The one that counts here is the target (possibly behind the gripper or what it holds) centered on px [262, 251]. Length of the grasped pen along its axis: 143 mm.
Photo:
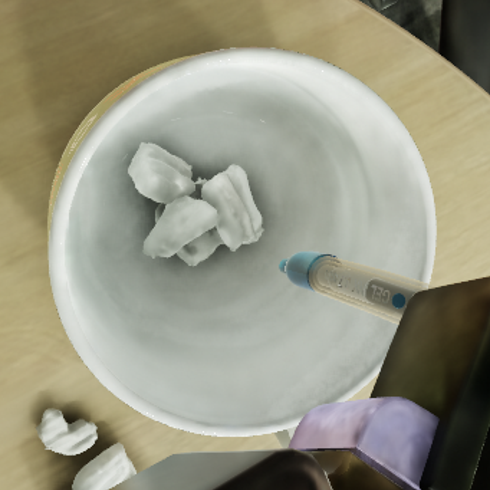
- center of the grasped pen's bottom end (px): (285, 265)
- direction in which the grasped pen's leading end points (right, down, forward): [-0.43, -0.09, 0.90]
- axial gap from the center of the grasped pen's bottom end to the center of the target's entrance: 13.7 mm
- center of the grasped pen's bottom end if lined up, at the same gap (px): (275, 261)
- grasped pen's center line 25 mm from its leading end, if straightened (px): (314, 287)
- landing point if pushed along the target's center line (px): (271, 255)

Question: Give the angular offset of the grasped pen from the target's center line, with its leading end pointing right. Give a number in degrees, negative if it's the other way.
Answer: -4

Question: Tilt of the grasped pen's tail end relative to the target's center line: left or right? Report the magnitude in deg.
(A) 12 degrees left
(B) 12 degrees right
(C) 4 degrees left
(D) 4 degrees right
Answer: D

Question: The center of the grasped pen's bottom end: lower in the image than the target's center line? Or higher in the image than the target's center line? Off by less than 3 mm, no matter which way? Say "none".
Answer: none

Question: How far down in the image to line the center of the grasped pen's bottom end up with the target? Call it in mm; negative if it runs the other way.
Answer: -1.3

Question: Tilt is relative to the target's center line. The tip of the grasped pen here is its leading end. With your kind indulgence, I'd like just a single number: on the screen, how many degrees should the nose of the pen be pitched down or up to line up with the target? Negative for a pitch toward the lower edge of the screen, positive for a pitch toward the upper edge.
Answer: +6°
